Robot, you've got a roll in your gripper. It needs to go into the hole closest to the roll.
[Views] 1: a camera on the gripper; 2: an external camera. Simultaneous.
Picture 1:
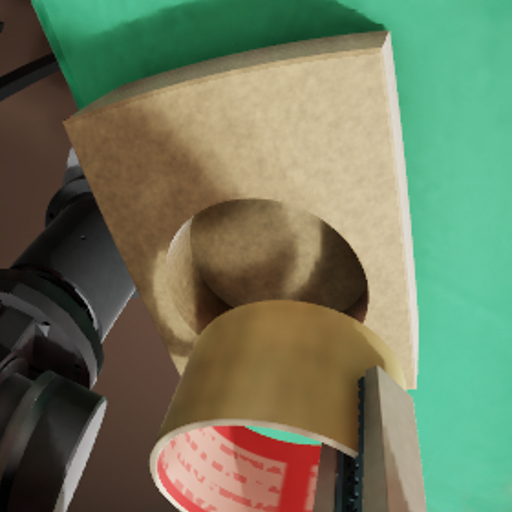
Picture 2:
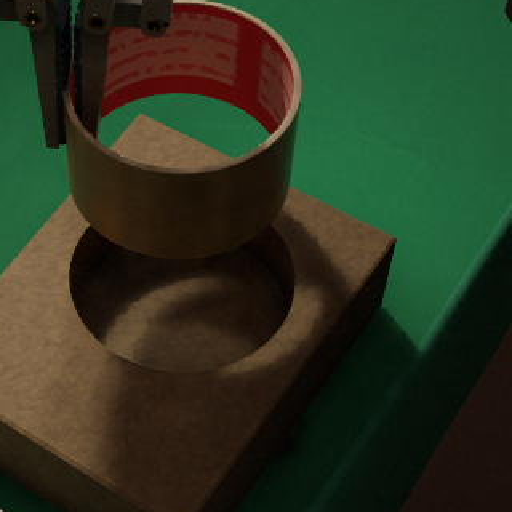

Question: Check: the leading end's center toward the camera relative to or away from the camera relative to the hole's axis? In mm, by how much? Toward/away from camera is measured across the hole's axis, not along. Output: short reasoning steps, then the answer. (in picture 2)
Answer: Picture 2: leading end at x=177, y=170, hole at x=180, y=275
Picture 1: leading end at x=296, y=384, hole at x=263, y=292
Let g be the gap along the axis, d the offset away from picture 2's camera, and s the offset to the right in picture 2
s ≈ -2.2 mm
In picture 2 it looks 38.8 mm out along the axis: 0.56 g + 0.83 d = 38.8
In picture 1 it looks 23.8 mm across the axis (right is positive): 0.89 d - 0.45 s = 23.8
Solving: g = 31.3 mm, d = 25.6 mm
=> 25.6 mm away
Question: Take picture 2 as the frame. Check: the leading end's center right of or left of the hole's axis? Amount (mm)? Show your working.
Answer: Leading end at x=177, y=170, hole at x=180, y=275
Gap along the axis ≈ 31.5 mm
Pushed straight in, it lands at x=176, y=220
Its miss has a component of 5.8 px left
Scale that way ≈ 2.66 px/mm
Offset = 5.8 / 2.66 = 2.2 mm
=> 2.2 mm left
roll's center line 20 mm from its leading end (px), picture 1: x=286, y=427
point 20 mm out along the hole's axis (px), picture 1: x=250, y=324
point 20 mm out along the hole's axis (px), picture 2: x=181, y=245
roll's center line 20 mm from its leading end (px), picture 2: x=178, y=136
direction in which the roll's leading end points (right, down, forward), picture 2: [0.13, 0.60, 0.79]
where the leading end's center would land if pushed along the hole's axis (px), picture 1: x=310, y=329
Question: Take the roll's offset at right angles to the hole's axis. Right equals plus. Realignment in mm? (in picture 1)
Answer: -22.9 mm
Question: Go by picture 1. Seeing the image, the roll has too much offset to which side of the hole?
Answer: The right
